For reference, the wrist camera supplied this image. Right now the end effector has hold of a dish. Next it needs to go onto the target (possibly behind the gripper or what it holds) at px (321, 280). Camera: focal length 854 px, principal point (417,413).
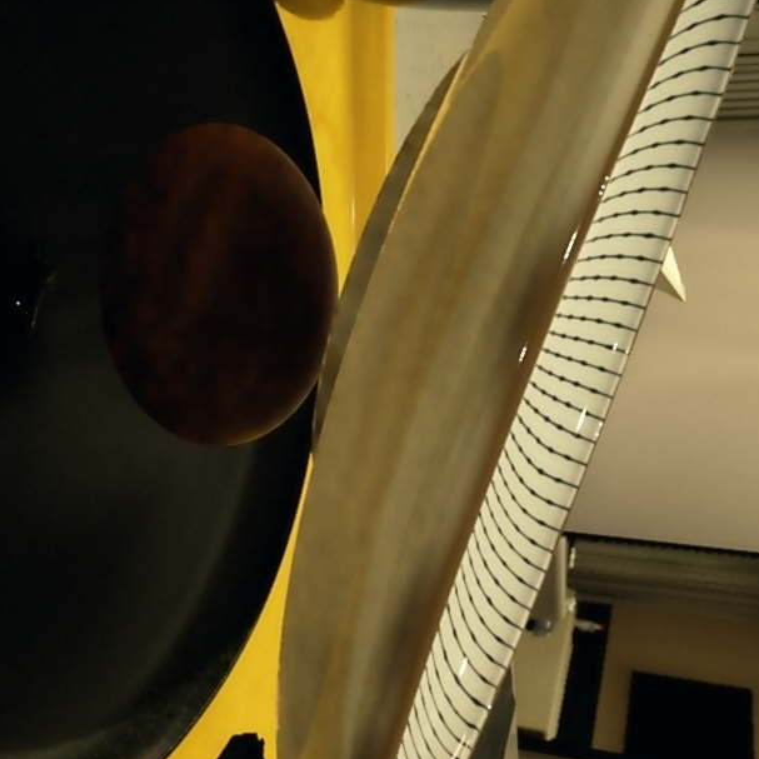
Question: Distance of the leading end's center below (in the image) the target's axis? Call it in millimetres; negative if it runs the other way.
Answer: 1

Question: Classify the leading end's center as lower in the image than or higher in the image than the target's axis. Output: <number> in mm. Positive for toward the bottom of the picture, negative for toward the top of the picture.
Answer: 1

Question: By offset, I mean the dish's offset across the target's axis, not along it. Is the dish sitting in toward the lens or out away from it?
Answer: out

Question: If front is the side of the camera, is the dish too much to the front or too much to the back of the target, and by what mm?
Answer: Too much to the back, 2 mm.

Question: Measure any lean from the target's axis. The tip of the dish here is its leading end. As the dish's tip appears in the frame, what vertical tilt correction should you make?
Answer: Tip tilted down

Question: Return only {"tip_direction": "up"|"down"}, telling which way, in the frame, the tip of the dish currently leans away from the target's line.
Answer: {"tip_direction": "up"}

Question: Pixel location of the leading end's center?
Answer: (434,290)

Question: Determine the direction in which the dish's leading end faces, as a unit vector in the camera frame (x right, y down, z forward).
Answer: [-0.91, -0.35, 0.24]

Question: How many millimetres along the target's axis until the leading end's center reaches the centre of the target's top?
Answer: 21 mm

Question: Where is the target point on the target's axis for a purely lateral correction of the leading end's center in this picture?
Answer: (432,283)

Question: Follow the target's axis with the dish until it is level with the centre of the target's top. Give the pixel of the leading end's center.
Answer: (325,286)
